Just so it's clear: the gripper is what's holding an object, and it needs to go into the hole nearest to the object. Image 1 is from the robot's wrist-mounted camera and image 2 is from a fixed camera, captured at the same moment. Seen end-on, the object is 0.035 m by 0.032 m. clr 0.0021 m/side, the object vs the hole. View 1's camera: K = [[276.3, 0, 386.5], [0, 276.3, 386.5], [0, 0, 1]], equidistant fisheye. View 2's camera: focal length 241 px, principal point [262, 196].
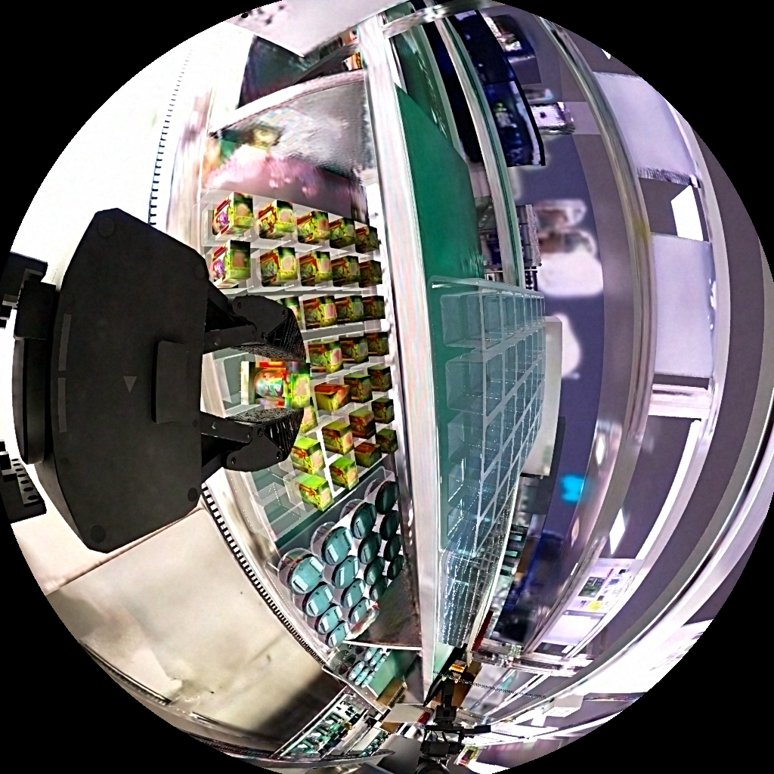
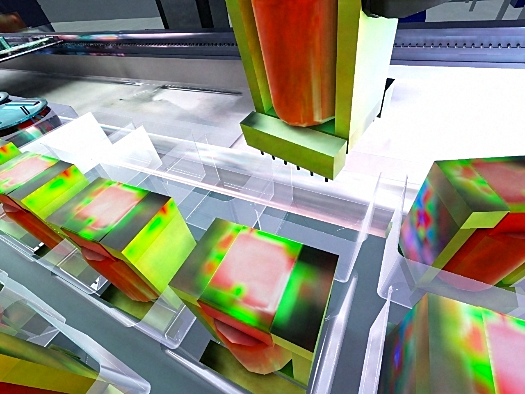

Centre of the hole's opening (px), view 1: [246, 376]
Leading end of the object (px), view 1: [253, 382]
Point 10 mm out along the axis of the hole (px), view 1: [252, 376]
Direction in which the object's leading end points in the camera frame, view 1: [-0.93, -0.04, 0.38]
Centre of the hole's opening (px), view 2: [320, 186]
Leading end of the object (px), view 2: [317, 137]
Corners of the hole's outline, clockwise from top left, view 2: [290, 147], [384, 165], [365, 244], [249, 208]
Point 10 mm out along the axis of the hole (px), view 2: [321, 165]
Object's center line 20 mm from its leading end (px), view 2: [314, 82]
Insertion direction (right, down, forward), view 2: [0.11, 0.70, 0.71]
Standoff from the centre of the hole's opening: 18.3 mm
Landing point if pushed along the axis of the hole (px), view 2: [314, 177]
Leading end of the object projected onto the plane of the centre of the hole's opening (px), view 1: [243, 381]
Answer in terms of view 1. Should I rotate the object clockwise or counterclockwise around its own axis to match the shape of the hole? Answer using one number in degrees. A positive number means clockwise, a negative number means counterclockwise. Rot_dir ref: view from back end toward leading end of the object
-14
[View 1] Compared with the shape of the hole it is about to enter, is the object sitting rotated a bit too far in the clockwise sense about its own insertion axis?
Yes
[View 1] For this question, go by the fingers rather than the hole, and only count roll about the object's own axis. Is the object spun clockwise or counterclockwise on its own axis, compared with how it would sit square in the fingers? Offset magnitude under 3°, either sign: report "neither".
neither
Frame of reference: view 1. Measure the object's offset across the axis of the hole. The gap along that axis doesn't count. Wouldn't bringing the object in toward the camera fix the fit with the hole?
No
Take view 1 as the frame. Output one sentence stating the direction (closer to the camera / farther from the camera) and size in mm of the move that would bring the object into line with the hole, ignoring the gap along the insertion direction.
Move it 2.7 mm farther from the camera.
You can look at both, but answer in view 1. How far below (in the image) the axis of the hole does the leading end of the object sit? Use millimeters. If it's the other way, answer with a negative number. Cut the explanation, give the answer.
4.4
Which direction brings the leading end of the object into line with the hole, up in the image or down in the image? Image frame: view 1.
Up
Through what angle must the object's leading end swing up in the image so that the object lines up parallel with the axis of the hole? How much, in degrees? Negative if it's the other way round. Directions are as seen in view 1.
1
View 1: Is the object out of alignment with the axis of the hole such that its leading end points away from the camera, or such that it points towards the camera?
Towards
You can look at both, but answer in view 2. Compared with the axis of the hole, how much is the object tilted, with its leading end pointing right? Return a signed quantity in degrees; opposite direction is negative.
5
